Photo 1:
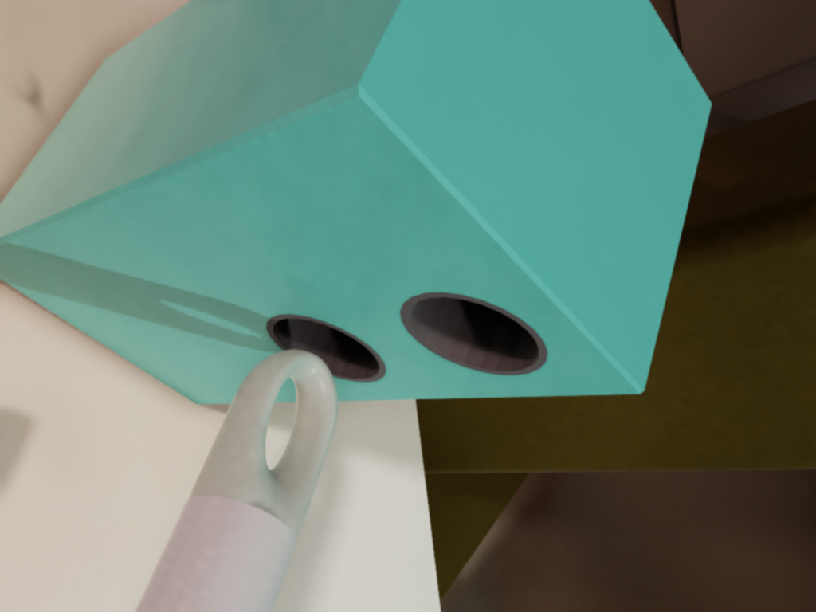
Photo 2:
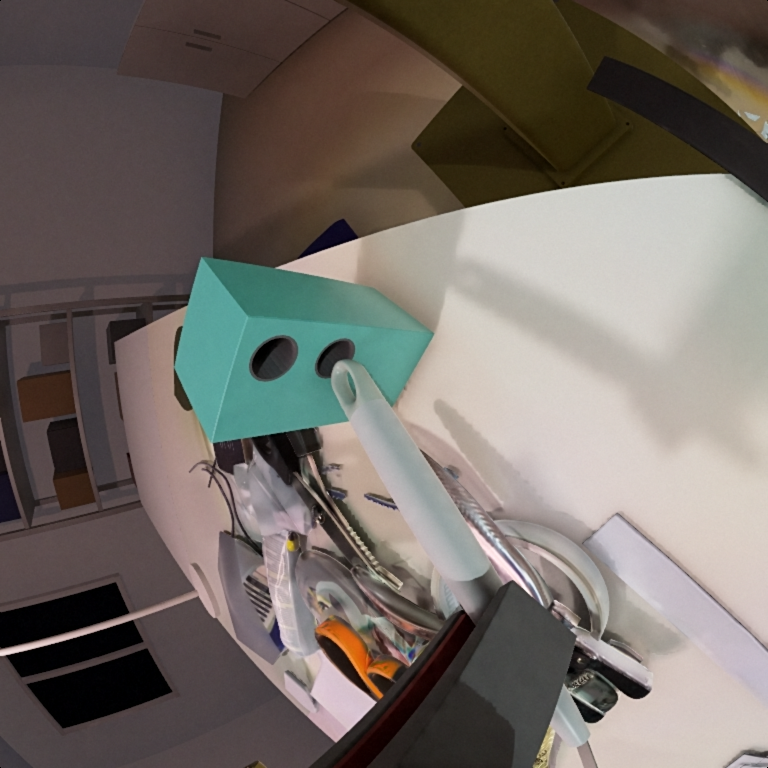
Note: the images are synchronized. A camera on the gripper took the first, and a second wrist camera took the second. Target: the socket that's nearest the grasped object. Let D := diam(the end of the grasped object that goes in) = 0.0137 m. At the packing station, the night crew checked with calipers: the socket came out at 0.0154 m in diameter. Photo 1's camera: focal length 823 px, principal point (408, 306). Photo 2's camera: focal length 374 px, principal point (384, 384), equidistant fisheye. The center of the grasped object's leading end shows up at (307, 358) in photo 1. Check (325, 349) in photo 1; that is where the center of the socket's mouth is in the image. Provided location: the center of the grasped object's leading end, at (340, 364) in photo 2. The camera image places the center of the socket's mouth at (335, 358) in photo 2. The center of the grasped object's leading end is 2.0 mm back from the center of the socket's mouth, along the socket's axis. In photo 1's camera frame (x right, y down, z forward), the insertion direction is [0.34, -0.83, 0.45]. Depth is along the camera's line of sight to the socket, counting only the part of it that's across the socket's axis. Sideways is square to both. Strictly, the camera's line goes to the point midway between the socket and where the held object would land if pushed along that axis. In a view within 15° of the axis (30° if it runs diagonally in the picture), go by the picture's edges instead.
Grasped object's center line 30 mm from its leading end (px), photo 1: (223, 569)
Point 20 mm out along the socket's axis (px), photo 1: (264, 487)
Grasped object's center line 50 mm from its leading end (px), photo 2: (408, 478)
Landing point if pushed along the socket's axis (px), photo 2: (337, 361)
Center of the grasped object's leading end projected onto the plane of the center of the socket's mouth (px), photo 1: (313, 345)

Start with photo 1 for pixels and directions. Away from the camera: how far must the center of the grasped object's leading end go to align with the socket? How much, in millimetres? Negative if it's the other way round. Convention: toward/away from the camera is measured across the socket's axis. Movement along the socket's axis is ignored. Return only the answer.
-1

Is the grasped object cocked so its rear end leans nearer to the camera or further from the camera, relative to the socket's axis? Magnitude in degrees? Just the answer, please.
Nearer, 12.4°

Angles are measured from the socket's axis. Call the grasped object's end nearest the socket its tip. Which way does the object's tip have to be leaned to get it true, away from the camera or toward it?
Toward

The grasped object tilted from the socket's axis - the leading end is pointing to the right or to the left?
Left

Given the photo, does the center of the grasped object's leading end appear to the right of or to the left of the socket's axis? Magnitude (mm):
Left, 2 mm

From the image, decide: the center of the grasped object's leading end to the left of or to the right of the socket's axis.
Left

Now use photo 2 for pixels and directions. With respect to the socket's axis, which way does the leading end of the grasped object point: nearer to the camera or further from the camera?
Further

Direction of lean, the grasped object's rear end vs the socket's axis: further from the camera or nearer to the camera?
Nearer
